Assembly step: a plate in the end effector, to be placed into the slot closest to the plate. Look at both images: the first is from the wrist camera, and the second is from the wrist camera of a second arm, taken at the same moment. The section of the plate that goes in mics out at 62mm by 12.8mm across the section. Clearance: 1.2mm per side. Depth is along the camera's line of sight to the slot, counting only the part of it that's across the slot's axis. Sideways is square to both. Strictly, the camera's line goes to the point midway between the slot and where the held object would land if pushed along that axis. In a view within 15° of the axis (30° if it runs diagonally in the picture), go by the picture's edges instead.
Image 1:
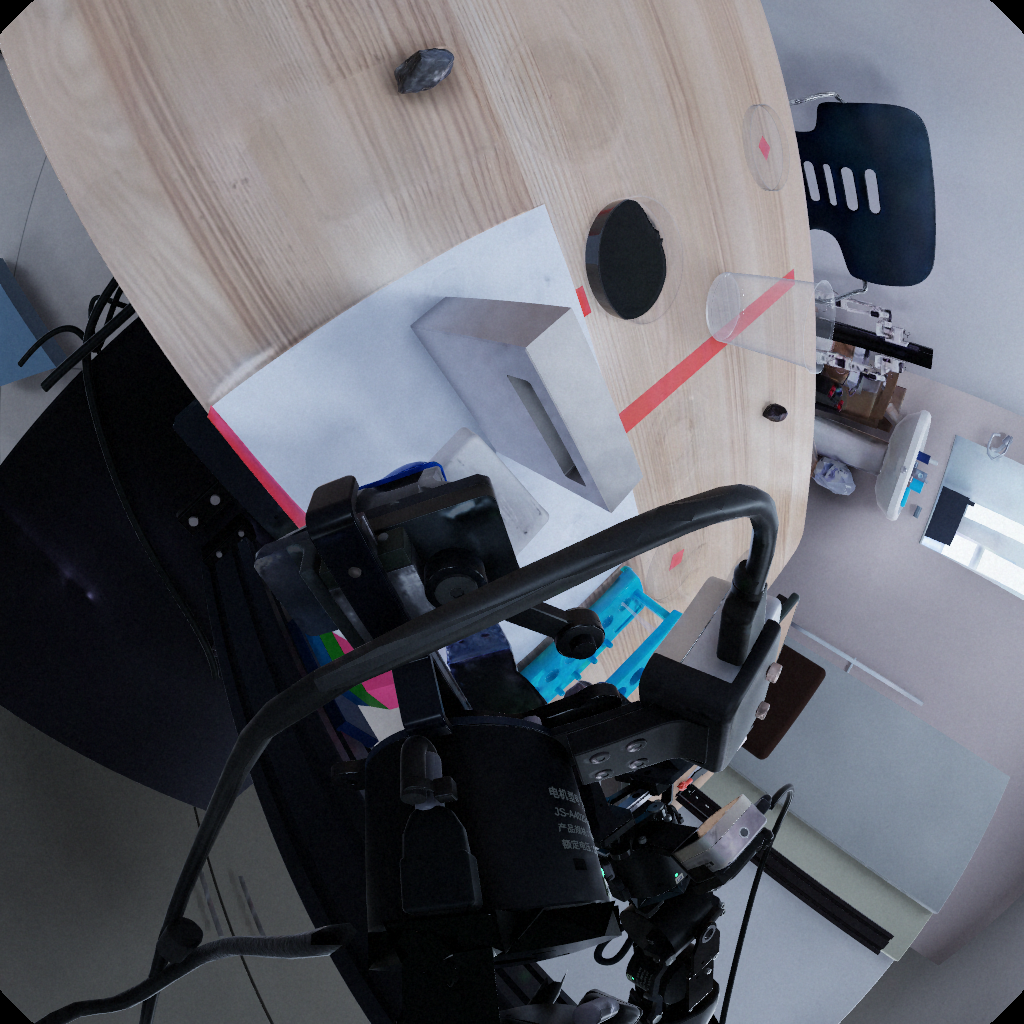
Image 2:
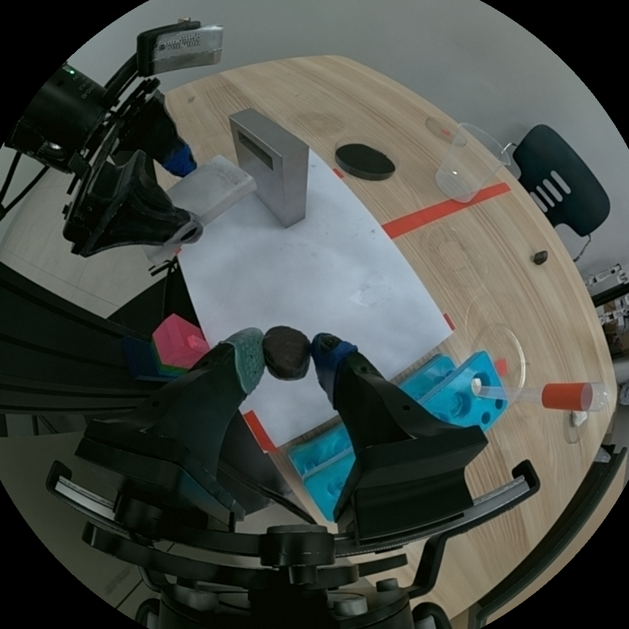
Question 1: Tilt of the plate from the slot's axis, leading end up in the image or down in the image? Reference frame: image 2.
up

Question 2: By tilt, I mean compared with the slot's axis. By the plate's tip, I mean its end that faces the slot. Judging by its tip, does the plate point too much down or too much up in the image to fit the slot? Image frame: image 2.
up

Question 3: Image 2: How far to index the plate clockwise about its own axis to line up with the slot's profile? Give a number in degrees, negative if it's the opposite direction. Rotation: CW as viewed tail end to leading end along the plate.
4
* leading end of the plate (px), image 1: (511, 473)
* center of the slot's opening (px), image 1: (549, 434)
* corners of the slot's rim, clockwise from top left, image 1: (505, 374), (529, 381), (587, 487), (565, 476)
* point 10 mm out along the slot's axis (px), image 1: (534, 450)
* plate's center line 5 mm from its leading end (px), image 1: (503, 481)
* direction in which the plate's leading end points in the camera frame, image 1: [0.68, -0.73, 0.07]
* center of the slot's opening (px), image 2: (253, 148)
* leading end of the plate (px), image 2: (237, 169)
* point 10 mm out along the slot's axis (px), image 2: (243, 152)
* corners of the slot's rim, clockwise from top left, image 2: (236, 129), (272, 157), (273, 171), (239, 141)
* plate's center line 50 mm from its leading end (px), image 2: (189, 202)
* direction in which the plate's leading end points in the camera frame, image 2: [0.74, -0.65, 0.17]
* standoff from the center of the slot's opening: 21.1 mm
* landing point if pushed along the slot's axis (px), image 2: (258, 159)
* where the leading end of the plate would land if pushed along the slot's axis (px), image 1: (543, 440)
